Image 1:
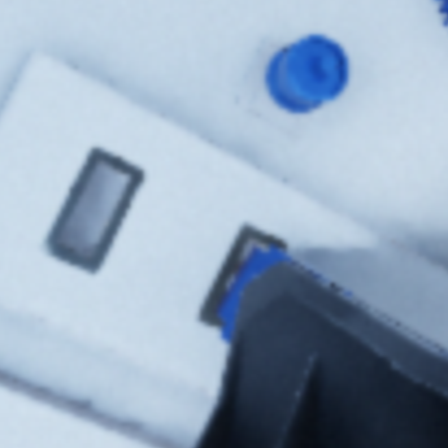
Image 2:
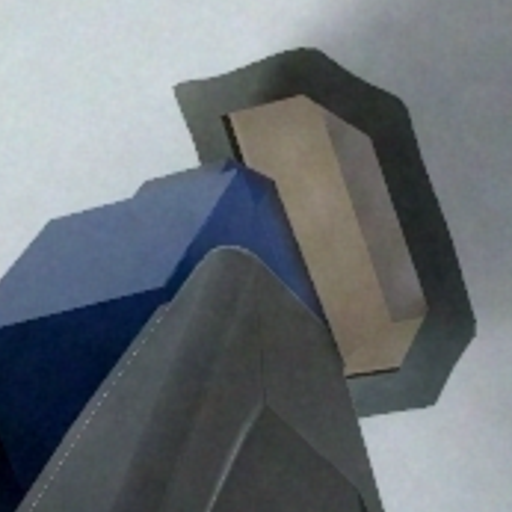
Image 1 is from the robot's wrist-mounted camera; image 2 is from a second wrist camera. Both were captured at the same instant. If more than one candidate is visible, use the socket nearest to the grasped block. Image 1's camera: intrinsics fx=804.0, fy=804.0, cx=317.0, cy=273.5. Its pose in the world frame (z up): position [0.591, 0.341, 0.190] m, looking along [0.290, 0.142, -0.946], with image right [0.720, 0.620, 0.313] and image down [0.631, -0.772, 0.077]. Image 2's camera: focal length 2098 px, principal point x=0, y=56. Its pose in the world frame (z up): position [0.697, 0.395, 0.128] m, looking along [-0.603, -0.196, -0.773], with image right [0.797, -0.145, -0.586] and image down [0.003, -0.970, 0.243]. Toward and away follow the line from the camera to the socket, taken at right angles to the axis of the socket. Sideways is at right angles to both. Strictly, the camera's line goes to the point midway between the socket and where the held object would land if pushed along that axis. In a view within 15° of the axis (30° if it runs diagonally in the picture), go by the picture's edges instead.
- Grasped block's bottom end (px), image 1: x=249, y=285
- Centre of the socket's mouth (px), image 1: x=250, y=285
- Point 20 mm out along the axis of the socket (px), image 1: x=273, y=294
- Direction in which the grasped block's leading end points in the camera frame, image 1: [-0.45, -0.31, 0.84]
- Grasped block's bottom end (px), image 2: x=249, y=287
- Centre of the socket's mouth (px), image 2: x=332, y=239
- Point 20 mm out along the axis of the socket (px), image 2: x=165, y=351
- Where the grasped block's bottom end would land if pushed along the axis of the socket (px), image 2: x=306, y=250
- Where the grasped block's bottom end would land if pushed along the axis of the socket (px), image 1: x=241, y=282
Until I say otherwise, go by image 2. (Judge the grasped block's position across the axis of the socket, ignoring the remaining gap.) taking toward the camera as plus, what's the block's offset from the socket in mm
-2.1 mm
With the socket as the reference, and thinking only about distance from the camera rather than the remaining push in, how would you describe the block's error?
Further from the camera than the target
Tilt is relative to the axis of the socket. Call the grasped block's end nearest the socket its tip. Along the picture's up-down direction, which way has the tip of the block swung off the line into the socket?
Upward
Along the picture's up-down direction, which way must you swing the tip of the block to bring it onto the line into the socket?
Downward
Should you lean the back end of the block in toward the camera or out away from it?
away
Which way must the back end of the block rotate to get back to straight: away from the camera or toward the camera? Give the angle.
Away from the camera, 11°
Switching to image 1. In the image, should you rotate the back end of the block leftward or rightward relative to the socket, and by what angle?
Leftward, 9°
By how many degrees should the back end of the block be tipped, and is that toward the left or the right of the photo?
9°, toward the left.
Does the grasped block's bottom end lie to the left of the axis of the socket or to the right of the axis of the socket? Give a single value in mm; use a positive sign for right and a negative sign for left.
-2.0
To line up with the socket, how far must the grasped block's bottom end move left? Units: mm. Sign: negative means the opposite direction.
-2.0
